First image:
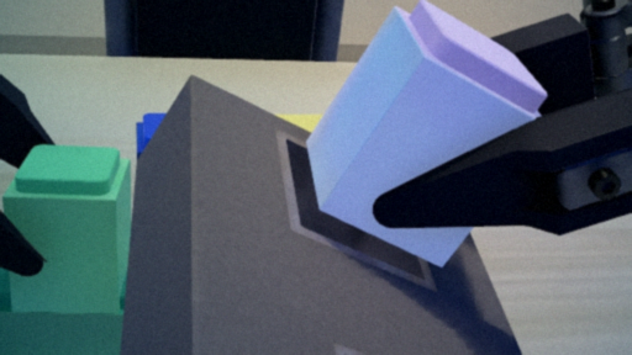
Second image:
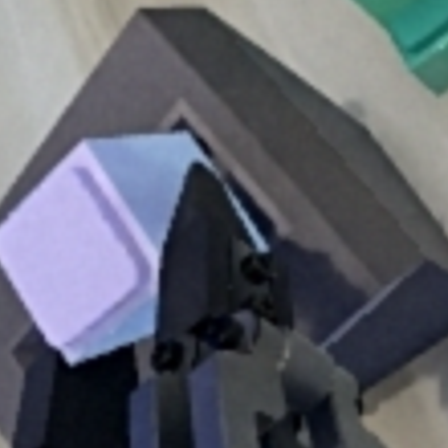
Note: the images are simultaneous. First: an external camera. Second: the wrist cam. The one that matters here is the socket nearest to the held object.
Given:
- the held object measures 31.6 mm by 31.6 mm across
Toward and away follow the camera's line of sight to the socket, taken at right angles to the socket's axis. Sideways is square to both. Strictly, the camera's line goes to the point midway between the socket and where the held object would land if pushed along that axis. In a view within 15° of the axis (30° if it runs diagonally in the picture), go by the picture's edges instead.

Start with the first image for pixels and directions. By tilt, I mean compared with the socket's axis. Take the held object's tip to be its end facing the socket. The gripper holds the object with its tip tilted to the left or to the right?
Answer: The tip is tilted to the right.
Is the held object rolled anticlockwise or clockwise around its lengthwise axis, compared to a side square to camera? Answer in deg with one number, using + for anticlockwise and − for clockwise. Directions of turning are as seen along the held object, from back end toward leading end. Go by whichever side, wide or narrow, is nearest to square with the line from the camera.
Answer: 25
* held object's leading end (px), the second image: [180, 231]
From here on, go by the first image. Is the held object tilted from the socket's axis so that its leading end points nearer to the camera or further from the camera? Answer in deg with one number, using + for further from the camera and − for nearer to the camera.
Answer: -4
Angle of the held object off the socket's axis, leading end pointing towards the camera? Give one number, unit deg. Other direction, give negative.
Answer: 4
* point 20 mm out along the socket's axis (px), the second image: [133, 235]
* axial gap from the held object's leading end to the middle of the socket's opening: 3.6 mm
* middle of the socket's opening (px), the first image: [353, 206]
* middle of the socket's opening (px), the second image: [186, 217]
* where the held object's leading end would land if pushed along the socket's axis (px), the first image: [361, 213]
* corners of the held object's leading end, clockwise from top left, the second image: [99, 214], [188, 131], [270, 249], [172, 326]
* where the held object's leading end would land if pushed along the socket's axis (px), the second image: [189, 227]
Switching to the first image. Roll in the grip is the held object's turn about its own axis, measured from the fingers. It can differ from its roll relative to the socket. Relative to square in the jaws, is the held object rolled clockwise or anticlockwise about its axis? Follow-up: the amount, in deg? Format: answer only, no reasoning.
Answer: 1° clockwise
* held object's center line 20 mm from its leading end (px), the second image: [129, 243]
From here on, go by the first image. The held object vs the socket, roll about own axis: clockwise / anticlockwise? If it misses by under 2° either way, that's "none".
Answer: clockwise
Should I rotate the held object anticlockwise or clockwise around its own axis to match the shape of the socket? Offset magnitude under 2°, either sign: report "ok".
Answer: anticlockwise
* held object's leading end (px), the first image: [370, 202]
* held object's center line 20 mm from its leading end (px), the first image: [420, 132]
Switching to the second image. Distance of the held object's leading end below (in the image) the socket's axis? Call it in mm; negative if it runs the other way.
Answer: 2.4
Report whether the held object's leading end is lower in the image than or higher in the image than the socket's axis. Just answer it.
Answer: lower
